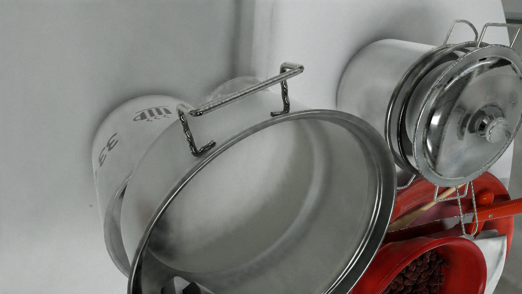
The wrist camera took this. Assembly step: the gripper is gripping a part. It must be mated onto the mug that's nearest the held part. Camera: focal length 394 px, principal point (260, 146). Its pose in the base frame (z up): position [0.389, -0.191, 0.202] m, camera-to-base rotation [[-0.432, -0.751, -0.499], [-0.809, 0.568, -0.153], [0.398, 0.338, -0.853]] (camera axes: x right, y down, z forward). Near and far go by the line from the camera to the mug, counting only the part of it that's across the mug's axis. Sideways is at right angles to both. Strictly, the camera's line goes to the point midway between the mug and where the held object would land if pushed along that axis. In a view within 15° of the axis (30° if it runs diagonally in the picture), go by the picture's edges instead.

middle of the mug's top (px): (192, 222)
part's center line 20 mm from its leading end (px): (257, 222)
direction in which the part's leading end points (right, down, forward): [-0.50, -0.43, 0.76]
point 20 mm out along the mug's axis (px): (203, 244)
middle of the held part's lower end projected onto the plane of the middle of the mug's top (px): (210, 164)

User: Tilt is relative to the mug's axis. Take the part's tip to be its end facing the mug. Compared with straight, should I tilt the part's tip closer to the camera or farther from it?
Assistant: Farther from the camera.

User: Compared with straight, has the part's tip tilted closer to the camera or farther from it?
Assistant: Closer to the camera.

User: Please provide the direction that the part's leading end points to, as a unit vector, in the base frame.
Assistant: [0.16, 0.04, -0.99]

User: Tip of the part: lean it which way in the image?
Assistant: Right

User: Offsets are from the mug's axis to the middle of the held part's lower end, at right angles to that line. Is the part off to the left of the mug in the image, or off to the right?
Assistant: It's off to the right.

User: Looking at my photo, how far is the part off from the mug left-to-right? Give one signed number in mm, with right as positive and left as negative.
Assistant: +21.4 mm

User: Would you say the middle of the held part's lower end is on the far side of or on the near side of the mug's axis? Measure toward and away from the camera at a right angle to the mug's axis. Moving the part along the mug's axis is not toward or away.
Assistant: near side

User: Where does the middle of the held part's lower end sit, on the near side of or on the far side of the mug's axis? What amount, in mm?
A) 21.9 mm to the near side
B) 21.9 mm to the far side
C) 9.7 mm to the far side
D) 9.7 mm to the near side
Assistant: A

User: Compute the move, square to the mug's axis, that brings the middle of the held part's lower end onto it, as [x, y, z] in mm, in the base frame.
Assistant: [-20.3, 22.9, 0.0]

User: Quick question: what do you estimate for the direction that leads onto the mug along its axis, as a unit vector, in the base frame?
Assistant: [0.00, 0.00, -1.00]
